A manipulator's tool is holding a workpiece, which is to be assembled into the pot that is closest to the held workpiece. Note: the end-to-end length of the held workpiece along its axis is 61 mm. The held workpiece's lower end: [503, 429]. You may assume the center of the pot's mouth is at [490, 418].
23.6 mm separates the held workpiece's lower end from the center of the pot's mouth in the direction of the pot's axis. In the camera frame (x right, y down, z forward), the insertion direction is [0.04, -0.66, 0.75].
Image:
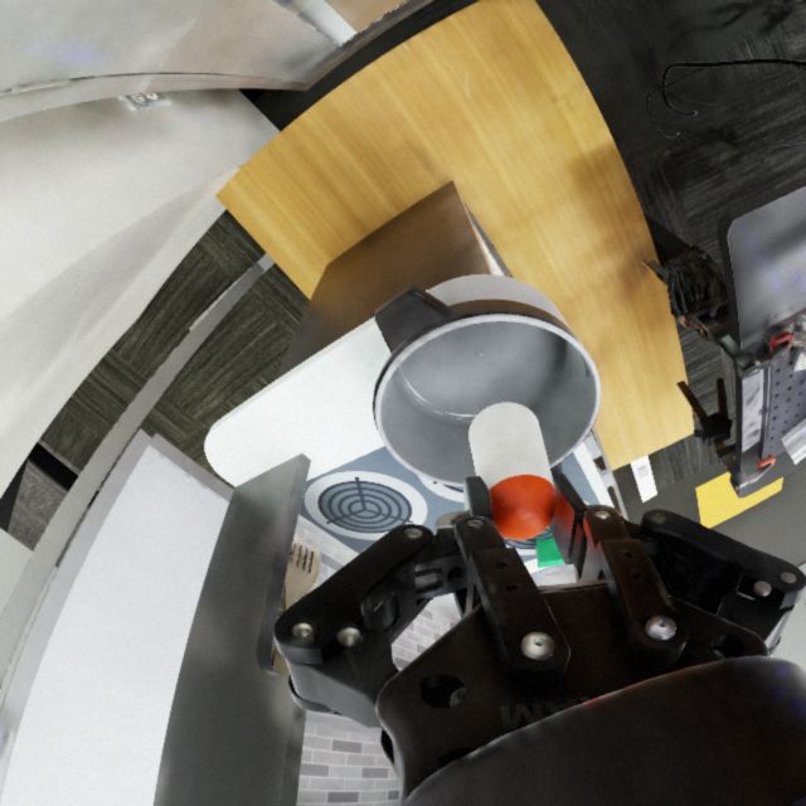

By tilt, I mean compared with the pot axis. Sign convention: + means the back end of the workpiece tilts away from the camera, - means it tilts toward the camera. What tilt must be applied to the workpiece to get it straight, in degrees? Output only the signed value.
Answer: +8

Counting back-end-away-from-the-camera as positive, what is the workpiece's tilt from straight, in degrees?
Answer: -8 degrees

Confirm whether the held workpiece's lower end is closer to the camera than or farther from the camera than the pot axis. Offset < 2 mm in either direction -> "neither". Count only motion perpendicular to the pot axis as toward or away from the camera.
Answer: Closer

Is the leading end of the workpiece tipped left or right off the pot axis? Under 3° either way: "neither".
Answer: neither
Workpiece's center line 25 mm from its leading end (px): [511, 464]
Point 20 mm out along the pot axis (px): [495, 445]
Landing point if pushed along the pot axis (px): [496, 396]
